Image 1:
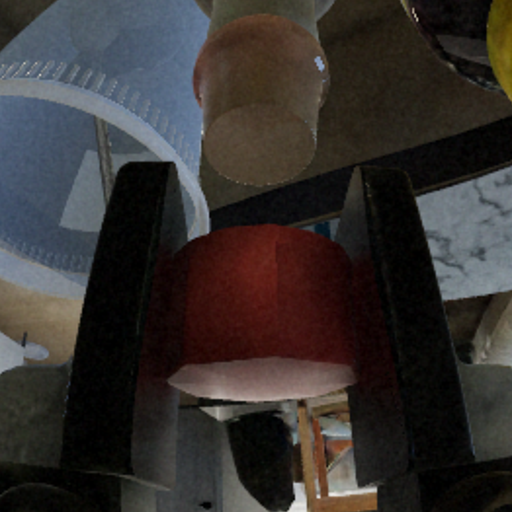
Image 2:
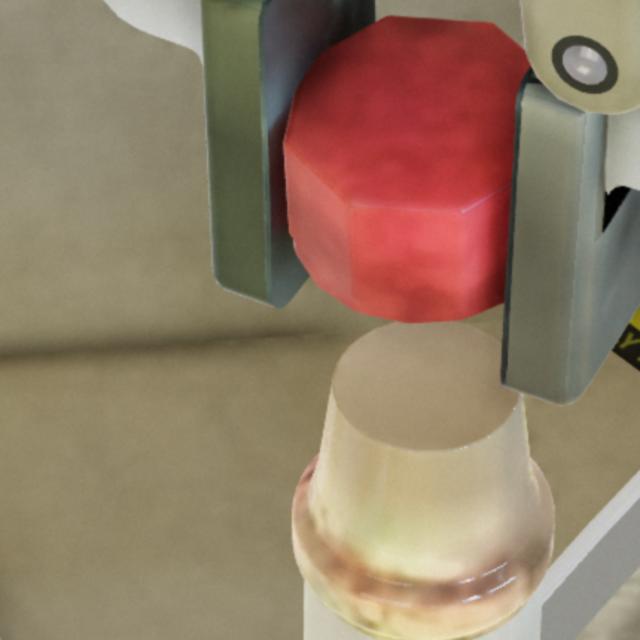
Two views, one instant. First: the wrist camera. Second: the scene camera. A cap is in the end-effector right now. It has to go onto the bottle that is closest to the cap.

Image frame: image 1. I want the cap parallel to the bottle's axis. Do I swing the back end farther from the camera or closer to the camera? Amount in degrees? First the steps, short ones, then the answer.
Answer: If it were straight, the cap would be seen about 59° from end-on
It's seen about 63° from end-on
Its back end leans 63 - 59 = 4° farther from the camera, so its leading end points closer to the camera
Answer: Closer, 4°

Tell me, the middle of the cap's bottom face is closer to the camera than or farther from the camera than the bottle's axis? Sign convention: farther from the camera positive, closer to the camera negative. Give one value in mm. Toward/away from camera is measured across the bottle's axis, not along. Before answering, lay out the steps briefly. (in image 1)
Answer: Image 1: leading end at [260, 275], bottle at [259, 148]
Image 2: leading end at [425, 221], bottle at [427, 383]
Let g be the gap along the axis, d the offset away from image 1's camera, and s the offset to the right in image 1
s ≈ 0.3 mm
In image 1 it looks 16.6 mm out along the axis: 0.67 g + 0.74 d = 16.6
In image 2 it looks 14.6 mm out along the axis: 0.7 g - 0.66 d - 0.28 s = 14.6
Solving: g = 22.7 mm, d = 1.9 mm
Answer: 1.9

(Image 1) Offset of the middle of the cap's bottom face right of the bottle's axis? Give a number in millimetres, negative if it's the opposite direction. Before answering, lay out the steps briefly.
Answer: Leading end at [260, 275], bottle at [259, 148]
Gap along the axis ≈ 22.7 mm
Pushed straight on, it lands at [261, 156]
Its miss has a component of 2.1 px right
Scale that way ≈ 6.19 px/mm
Offset = 2.1 / 6.19 = 0.3 mm
Answer: 0.3
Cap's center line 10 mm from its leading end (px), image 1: [261, 347]
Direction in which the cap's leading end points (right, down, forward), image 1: [-0.06, -0.89, 0.45]
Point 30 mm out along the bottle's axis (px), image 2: [431, 148]
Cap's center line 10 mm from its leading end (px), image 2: [424, 145]
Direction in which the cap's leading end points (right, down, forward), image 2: [0.03, 0.67, 0.74]
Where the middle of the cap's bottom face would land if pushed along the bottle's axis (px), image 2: [422, 396]

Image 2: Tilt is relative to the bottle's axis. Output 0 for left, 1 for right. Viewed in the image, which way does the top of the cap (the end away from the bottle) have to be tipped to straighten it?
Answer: 1

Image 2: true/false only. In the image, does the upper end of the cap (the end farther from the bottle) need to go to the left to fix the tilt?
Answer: false

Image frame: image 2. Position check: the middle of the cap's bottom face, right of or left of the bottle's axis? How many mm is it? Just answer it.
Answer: Left, 0.4 mm
